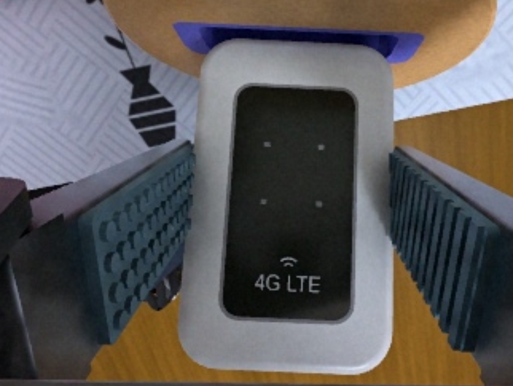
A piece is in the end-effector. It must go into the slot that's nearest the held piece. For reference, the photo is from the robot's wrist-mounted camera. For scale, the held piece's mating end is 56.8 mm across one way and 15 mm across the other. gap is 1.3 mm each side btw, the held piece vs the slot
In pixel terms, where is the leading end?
[298, 51]
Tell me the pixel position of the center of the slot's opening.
[298, 44]
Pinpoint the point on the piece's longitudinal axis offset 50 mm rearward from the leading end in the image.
[291, 211]
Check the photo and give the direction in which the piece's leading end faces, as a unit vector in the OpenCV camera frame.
[0.04, -0.99, 0.16]
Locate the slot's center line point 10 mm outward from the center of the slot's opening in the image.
[296, 76]
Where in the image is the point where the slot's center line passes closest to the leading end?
[298, 51]
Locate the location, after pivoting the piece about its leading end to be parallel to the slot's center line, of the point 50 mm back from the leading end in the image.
[290, 212]
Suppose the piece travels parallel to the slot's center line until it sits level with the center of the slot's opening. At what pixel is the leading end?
[299, 44]
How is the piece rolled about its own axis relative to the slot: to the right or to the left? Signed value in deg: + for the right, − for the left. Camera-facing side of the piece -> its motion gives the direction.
1.1
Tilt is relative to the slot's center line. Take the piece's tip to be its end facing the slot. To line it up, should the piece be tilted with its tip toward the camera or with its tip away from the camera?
Tilt it 7.4° with its tip toward the camera.
